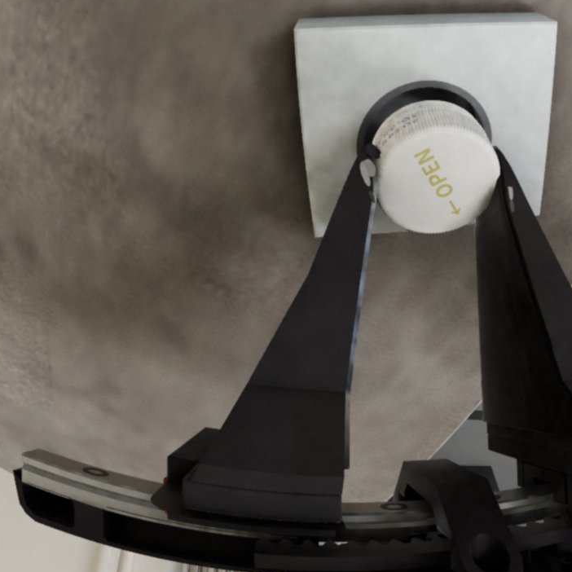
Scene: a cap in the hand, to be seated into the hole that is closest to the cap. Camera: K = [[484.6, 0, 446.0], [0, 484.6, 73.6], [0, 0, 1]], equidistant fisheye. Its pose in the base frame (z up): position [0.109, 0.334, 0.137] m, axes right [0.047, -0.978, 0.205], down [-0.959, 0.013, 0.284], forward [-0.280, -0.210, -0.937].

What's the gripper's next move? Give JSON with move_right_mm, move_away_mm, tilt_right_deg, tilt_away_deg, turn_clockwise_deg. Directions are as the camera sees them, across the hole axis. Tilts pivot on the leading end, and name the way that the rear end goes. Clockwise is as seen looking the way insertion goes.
{"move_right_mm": 0.0, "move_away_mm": 3.6, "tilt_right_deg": 2, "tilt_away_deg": -2, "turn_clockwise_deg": 0}

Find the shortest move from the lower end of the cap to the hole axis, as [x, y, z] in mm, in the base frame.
[-3.3, -1.3, 0.0]

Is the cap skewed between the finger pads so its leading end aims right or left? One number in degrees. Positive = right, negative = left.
1

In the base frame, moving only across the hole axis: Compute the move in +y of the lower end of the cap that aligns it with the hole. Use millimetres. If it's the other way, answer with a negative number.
-1.3

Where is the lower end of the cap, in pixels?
(428, 153)

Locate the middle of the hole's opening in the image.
(425, 146)

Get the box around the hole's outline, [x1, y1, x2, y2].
[363, 87, 485, 198]

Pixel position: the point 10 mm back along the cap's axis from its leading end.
(435, 173)

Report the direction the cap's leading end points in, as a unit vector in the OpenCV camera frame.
[-0.19, -0.33, 0.93]

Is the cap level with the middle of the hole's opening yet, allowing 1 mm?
no

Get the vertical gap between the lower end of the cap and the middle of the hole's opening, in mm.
11.6

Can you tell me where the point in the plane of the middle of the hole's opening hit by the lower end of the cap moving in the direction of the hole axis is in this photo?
(421, 135)

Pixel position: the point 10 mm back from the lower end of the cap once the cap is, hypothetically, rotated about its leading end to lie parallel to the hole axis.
(435, 171)

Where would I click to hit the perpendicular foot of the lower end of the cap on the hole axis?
(433, 164)

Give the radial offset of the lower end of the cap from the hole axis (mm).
3.6
